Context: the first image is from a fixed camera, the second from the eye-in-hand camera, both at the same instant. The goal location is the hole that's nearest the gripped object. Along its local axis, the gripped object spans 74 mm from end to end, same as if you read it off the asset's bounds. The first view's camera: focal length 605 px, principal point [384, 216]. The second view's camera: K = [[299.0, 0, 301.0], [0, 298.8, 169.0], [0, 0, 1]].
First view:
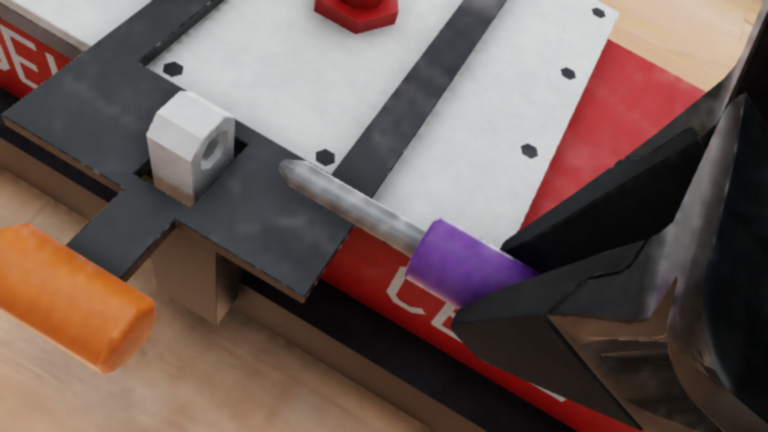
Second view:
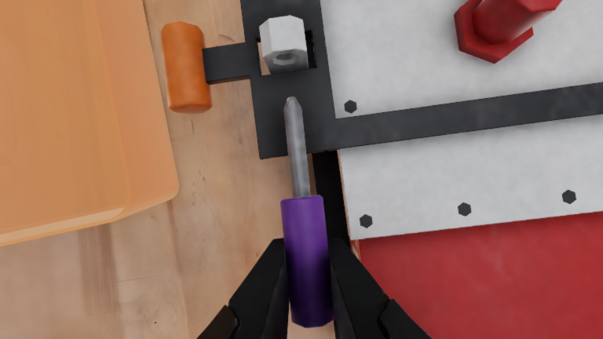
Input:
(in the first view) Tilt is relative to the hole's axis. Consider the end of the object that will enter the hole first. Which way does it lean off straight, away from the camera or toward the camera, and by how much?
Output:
Away from the camera, 3°

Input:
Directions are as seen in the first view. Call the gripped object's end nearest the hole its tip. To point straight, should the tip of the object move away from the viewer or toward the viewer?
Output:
toward

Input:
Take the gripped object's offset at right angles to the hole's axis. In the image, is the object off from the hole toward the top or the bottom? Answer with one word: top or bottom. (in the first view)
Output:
top

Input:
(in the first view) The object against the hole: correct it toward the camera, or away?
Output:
away

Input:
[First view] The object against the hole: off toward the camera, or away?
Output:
toward the camera
